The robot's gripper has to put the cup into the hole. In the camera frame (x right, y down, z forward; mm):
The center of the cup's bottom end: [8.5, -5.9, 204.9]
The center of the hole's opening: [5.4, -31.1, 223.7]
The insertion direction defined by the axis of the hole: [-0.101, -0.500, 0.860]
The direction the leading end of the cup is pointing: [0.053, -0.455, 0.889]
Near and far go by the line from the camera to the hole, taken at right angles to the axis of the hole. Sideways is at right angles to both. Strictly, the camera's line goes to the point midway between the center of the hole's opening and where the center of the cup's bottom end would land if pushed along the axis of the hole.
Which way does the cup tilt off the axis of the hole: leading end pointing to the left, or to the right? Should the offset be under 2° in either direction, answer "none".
Right
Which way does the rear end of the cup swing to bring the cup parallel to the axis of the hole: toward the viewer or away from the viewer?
Away
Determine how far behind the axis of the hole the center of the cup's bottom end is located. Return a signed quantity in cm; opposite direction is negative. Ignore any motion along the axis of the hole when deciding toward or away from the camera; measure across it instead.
1.2
